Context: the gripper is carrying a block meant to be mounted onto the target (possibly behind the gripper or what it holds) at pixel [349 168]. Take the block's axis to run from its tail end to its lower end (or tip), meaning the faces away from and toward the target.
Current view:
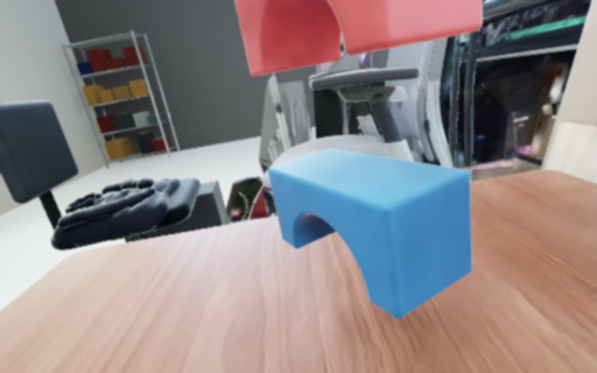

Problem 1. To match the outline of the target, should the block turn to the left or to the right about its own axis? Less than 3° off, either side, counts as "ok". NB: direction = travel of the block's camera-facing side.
ok
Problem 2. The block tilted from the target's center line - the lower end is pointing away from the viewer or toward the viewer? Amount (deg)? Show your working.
If it were straight, the block would be seen about 91° from end-on
It's seen about 91° from end-on
Its tail end leans 91 - 91 = 0°
So: 0°
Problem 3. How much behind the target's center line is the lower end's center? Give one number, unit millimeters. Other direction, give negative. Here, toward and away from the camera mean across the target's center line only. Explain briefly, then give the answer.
Lower end at (343, 58), target at (349, 168)
Gap along the axis ≈ 31.0 mm
Pushed straight on, it lands at (357, 168)
Its miss has a component of 1.0 px toward the viewer
Scale that way ≈ 0.95 px/mm
Offset = 1.0 / 0.95 = 1.1 mm
So: -1.1
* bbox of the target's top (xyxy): [265, 147, 473, 208]
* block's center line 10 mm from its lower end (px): (338, 18)
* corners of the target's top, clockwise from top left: (265, 167), (330, 147), (473, 168), (386, 208)
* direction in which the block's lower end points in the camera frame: [0.18, 0.93, 0.32]
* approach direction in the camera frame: [0.18, 0.93, 0.31]
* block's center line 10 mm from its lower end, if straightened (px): (338, 18)
